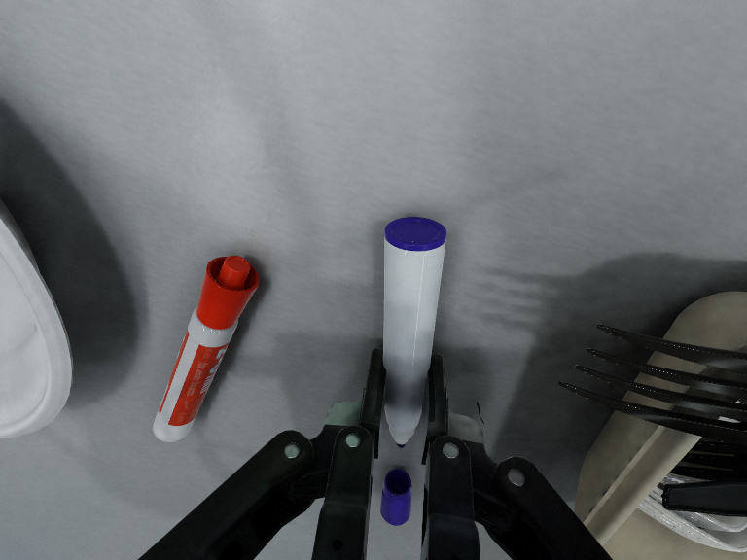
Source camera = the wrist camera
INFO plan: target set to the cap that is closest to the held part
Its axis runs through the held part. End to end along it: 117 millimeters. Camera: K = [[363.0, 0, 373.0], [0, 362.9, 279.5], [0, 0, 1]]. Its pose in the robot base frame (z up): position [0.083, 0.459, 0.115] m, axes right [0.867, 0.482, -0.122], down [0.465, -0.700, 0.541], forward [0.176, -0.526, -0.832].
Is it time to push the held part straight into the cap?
Yes. It's lined up and straight, so guide it straight in.
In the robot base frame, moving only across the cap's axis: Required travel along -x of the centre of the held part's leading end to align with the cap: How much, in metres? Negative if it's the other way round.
0.000
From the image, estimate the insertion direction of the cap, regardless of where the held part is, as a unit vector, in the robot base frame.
[0.48, -0.88, 0.00]
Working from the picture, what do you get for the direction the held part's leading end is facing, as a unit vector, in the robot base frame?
[0.49, -0.87, -0.04]
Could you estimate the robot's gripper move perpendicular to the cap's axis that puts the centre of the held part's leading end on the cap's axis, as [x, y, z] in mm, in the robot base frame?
[-0.2, -0.1, 0.0]
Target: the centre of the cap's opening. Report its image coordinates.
[397, 481]
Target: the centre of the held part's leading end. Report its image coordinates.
[401, 445]
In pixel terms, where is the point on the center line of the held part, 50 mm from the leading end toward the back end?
[406, 377]
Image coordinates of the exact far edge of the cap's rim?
[398, 470]
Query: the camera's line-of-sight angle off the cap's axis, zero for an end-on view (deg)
28°
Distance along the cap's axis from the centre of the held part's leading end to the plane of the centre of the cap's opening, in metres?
0.033 m
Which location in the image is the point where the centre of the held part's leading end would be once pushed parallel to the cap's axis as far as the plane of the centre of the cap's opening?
[398, 481]
